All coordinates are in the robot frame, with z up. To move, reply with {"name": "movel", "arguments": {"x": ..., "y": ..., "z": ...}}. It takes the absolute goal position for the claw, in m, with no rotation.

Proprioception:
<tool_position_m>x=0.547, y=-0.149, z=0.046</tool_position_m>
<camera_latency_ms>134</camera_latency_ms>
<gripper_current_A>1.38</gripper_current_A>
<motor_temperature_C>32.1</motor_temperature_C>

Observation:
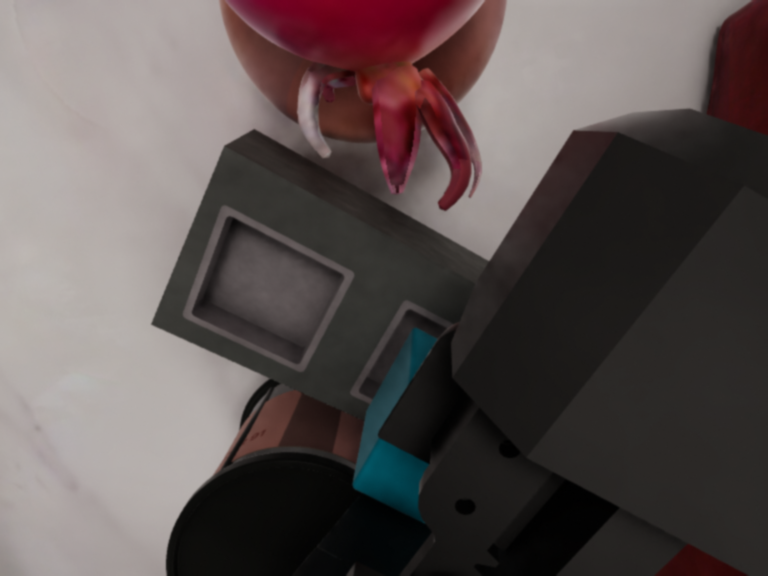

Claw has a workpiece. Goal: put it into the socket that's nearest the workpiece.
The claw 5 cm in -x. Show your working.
Now at x=0.547, y=-0.149, z=0.046
Move by x=-0.050, y=0.000, z=0.000
x: 0.547 - 0.050 = 0.497
y: -0.149 + 0.000 = -0.149
z: 0.046 + 0.000 = 0.046
So: {"name": "movel", "arguments": {"x": 0.497, "y": -0.149, "z": 0.046}}
